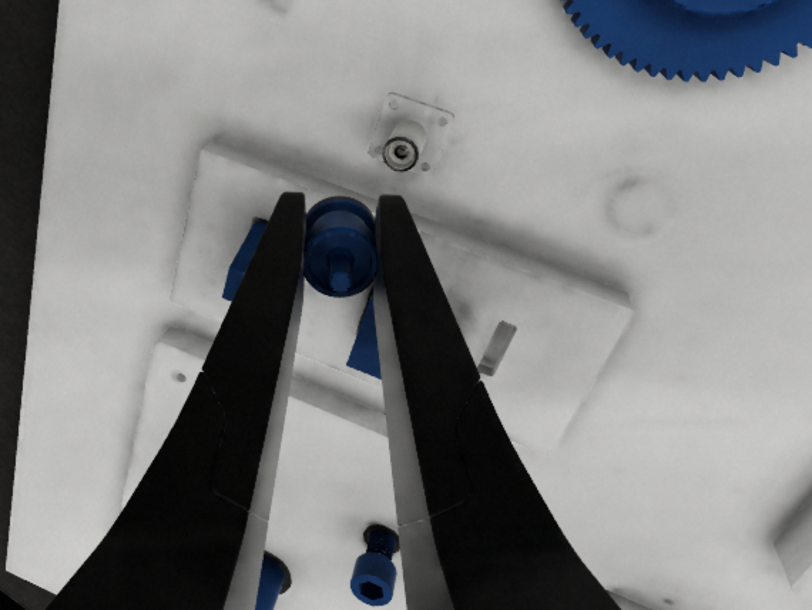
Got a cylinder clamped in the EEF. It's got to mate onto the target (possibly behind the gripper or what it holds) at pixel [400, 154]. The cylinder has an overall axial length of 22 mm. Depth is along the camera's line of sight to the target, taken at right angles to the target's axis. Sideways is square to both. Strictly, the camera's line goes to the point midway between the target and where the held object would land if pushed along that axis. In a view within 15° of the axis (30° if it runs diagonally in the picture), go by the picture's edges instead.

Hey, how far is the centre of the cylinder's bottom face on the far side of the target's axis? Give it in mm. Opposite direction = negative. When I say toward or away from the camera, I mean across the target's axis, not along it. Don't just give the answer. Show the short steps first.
Leading end at x=339, y=230, target at x=400, y=154
Gap along the axis ≈ 32.6 mm
Pushed straight on, it lands at x=372, y=174
Its miss has a component of 30.7 px away from the camera
Scale that way ≈ 4.06 px/mm
Offset = 30.7 / 4.06 = 7.6 mm
So: 7.6
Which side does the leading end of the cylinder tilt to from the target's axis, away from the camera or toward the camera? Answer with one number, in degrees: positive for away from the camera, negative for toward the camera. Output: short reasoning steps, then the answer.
Leading end at x=339, y=230
20 mm back along its center line: x=340, y=277
If it were straight, that would be at x=310, y=279
The difference has a component of 14.3 px toward the camera
At about 5.2 px/mm, that's 14.3 / 5.2 = 2.8 mm
Its tail end leans asin(2.8 / 20) = 8° that way, so its leading end points away from the camera
So: 8
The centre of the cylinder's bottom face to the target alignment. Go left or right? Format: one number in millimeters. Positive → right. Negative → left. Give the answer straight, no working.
3.5
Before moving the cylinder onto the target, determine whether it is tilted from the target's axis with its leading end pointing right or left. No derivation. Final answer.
left
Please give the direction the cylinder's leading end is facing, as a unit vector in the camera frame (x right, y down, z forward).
[0.03, -0.35, 0.94]
